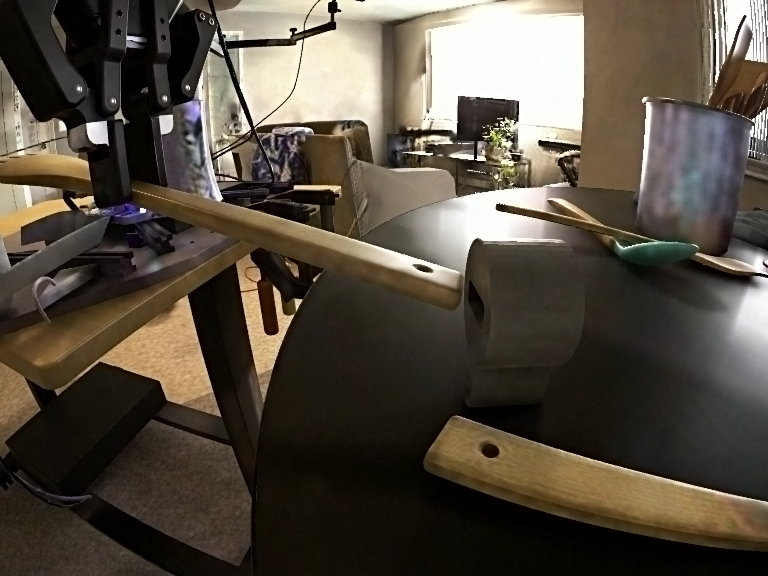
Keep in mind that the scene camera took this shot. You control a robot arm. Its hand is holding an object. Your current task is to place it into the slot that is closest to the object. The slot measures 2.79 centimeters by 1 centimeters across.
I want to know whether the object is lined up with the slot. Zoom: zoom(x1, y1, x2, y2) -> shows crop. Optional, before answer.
zoom(230, 130, 600, 500)
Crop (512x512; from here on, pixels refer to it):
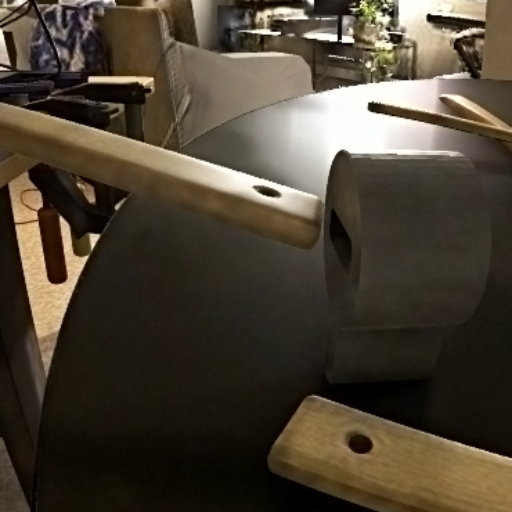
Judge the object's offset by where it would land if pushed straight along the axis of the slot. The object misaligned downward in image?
No
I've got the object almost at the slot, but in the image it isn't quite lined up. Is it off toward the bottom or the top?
top
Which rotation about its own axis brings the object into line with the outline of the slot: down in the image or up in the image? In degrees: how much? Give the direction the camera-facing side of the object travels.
up, 0.5 degrees
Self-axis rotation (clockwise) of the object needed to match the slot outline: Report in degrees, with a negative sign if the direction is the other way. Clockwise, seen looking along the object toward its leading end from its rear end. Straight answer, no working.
-0.5
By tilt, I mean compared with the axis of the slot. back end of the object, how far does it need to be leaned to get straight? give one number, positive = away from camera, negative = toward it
-4.8°
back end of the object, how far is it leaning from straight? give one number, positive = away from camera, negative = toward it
+4.8°
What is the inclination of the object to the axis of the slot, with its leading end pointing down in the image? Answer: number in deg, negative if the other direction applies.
17.3
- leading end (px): (320,224)
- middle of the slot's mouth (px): (339,239)
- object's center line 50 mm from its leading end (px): (142,170)
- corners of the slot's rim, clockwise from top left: (331,203), (352,243), (348,280), (328,236)
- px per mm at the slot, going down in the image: 3.8
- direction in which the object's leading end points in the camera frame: [0.95, 0.29, -0.11]
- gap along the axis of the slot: 4.9 mm
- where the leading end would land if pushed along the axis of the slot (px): (338,224)
